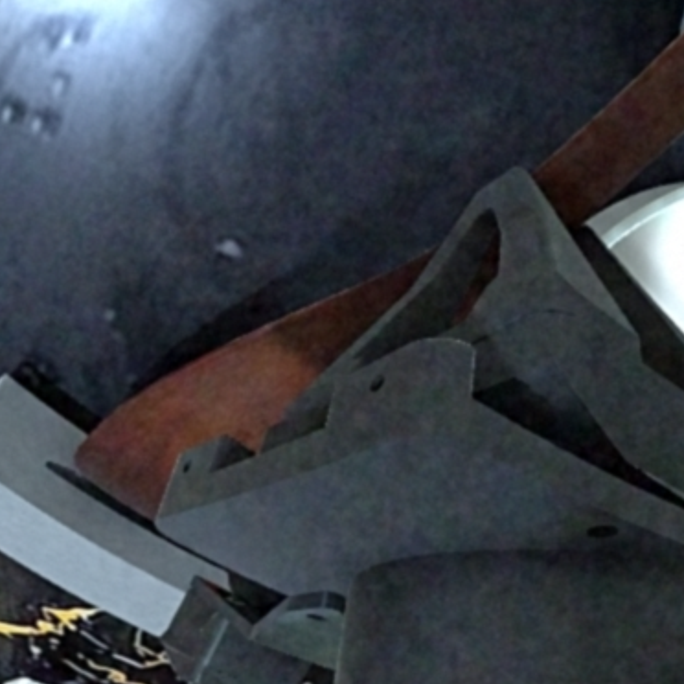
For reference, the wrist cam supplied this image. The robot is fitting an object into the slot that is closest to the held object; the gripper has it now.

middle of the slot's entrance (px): x=141, y=516
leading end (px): x=150, y=519
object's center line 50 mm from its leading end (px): x=228, y=465
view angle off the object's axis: 39°
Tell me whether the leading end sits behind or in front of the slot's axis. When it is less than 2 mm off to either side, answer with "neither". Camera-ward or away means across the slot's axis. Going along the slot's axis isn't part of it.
in front
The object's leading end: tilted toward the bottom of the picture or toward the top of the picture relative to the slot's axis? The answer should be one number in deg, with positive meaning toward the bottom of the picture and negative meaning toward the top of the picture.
1
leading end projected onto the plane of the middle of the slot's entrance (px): x=138, y=526
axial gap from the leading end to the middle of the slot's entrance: 8.6 mm
